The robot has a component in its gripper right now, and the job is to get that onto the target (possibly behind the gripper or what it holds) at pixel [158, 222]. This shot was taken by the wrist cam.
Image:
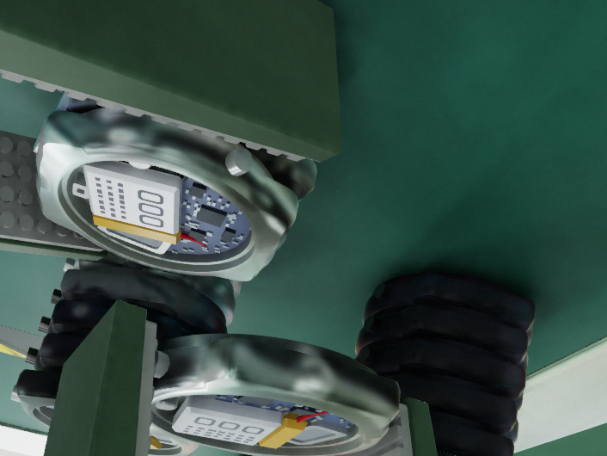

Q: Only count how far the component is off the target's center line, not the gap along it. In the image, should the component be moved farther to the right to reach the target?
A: No

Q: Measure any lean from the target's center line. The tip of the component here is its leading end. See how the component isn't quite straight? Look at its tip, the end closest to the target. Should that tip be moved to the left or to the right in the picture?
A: Right

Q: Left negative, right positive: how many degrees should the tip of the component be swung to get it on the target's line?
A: 5°
